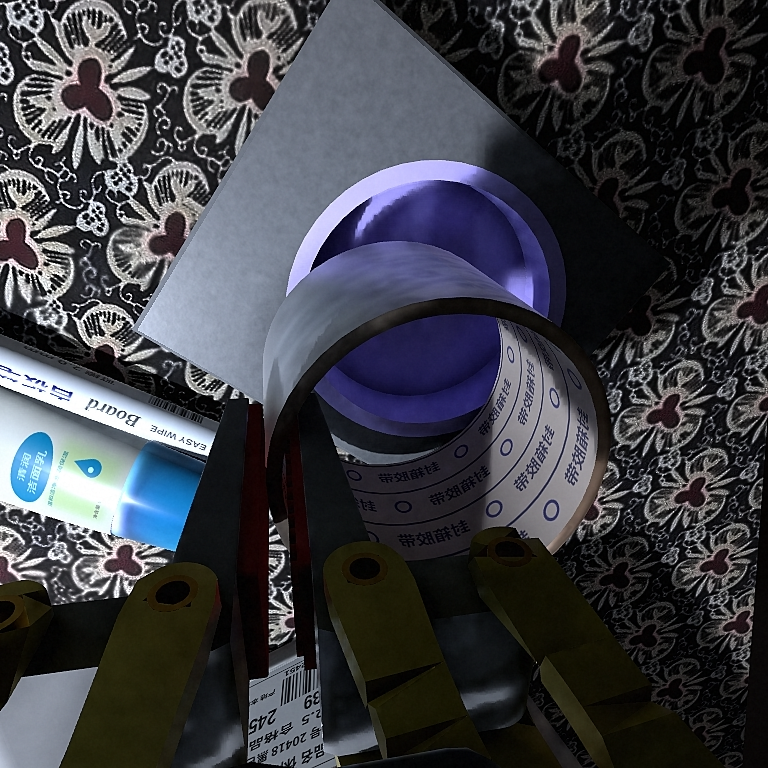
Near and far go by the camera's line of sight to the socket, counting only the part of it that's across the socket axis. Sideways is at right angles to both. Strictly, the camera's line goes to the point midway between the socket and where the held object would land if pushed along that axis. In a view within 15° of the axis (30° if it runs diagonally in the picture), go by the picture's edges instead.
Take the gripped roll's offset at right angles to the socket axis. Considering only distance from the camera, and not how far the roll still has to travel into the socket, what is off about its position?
It is too far from the camera
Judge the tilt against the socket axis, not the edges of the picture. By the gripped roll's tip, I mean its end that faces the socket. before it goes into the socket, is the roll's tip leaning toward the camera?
yes
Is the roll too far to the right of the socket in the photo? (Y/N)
N
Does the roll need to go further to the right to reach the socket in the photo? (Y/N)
Y
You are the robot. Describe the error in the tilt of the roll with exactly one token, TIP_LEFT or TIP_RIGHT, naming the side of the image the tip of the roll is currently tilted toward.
TIP_LEFT
